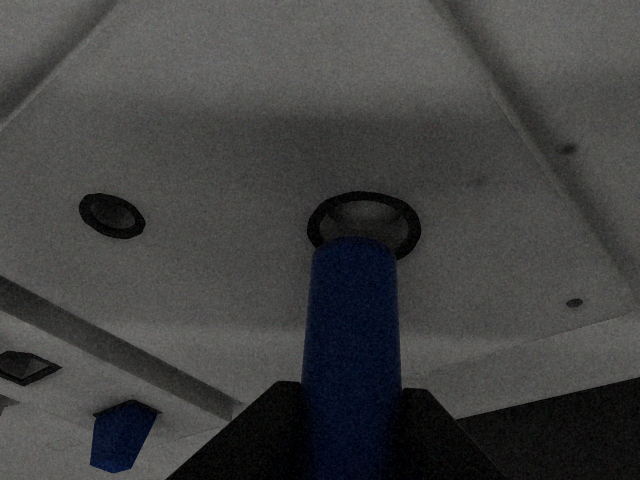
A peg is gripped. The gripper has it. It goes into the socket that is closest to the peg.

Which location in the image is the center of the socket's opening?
(363, 231)
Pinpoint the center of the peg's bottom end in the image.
(353, 261)
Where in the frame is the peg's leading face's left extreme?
(311, 260)
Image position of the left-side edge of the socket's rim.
(319, 230)
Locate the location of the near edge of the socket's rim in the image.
(365, 200)
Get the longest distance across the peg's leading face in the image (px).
85 px
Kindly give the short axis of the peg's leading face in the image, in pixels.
53 px
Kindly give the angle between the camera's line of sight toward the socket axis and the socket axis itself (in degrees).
48.4 degrees
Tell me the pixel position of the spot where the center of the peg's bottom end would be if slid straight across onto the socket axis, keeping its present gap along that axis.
(363, 256)
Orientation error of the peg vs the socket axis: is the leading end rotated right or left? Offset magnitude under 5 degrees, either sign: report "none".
none
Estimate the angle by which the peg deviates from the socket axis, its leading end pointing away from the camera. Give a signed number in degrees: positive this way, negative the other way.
-0.5
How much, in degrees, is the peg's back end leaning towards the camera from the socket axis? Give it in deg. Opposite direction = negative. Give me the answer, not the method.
-0.5
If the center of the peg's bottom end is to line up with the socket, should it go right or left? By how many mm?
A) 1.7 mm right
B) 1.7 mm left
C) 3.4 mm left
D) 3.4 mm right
A
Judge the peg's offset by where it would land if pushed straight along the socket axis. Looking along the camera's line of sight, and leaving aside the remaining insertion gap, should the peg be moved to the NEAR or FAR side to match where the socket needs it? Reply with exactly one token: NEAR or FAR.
NEAR
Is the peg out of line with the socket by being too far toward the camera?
No
